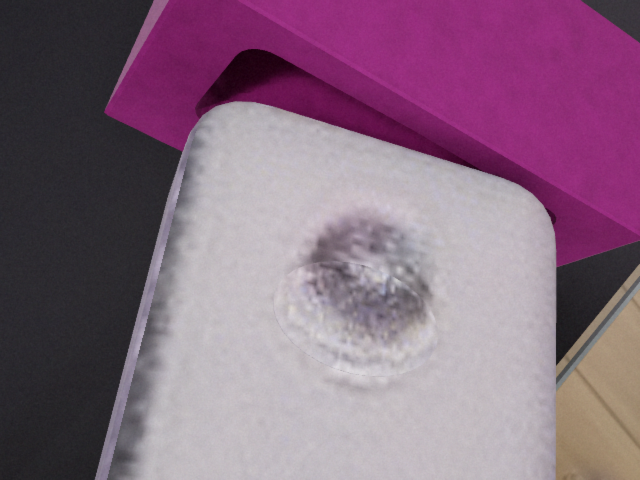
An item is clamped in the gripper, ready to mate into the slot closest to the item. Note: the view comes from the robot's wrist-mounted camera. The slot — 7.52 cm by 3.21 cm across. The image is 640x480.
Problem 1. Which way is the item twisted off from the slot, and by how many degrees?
Counterclockwise, 11°

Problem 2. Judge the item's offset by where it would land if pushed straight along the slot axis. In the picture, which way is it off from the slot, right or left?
left

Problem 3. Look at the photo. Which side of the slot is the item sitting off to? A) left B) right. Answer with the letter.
A

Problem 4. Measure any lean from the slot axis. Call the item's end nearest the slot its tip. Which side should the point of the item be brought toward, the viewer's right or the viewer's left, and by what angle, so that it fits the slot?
The viewer's right, 6°

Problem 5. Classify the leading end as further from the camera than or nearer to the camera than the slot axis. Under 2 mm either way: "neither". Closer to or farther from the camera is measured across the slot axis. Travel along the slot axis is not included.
nearer

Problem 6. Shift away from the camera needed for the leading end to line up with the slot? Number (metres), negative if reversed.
0.007

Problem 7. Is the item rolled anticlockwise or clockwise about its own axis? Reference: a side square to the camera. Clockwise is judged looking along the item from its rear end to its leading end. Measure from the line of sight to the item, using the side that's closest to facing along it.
clockwise

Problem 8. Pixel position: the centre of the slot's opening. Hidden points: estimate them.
[378, 167]

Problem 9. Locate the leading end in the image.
[368, 166]

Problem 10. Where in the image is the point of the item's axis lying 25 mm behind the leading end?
[353, 284]

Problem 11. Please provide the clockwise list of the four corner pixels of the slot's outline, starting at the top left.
[250, 37], [570, 219], [469, 258], [187, 115]

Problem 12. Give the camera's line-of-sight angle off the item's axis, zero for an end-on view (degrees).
59

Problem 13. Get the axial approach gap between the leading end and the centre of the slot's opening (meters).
0.004

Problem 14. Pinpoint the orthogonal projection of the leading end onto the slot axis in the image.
[374, 185]

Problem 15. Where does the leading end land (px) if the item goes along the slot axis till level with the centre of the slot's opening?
[373, 148]
